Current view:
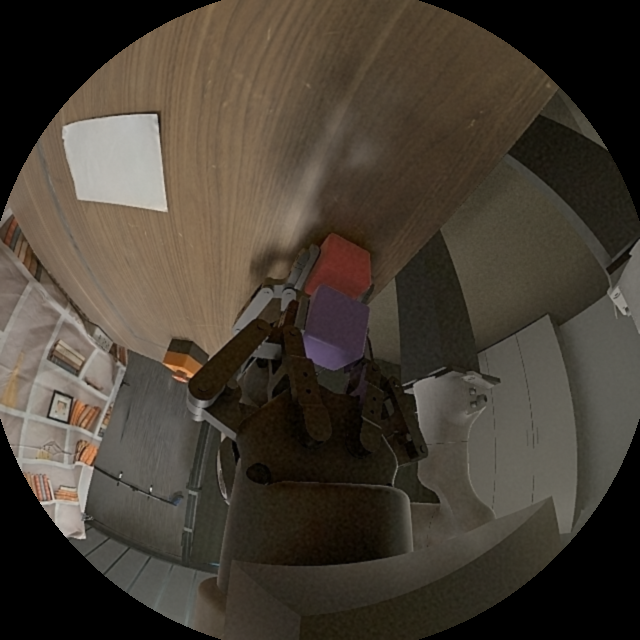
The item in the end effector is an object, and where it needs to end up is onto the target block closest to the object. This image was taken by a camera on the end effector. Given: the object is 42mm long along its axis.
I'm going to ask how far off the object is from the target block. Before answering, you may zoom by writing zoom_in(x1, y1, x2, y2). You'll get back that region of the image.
zoom_in(270, 230, 410, 370)
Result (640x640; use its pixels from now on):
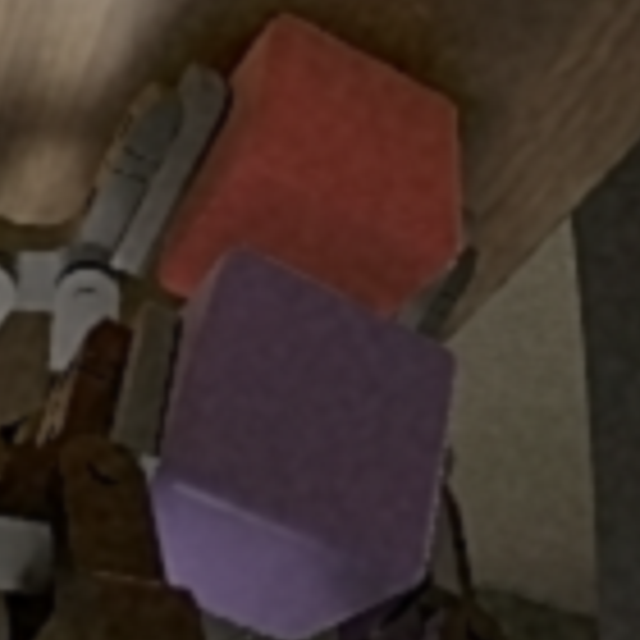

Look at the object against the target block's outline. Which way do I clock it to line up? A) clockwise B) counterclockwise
A

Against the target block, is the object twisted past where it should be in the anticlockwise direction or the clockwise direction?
anticlockwise

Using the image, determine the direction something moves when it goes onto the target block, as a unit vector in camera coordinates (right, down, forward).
[0.12, -0.84, 0.53]

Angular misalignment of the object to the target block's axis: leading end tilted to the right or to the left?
Right

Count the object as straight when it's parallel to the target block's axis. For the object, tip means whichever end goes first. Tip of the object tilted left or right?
Right

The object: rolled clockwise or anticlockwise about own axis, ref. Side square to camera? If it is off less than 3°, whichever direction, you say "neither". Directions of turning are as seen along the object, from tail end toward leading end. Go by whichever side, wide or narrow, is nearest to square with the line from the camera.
Clockwise

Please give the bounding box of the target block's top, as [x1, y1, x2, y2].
[154, 159, 462, 365]

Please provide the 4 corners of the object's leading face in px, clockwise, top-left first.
(237, 234), (463, 348), (339, 444), (144, 355)

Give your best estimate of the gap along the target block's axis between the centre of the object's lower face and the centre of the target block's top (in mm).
17.3 mm

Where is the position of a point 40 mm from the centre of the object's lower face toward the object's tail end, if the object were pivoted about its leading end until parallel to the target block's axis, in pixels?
(269, 569)

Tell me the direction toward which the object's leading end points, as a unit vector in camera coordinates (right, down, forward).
[0.24, -0.82, 0.51]

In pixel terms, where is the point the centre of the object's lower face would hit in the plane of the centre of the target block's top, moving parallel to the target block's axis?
(303, 273)

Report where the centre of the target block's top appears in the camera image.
(302, 273)

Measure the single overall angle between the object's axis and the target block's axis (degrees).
7°
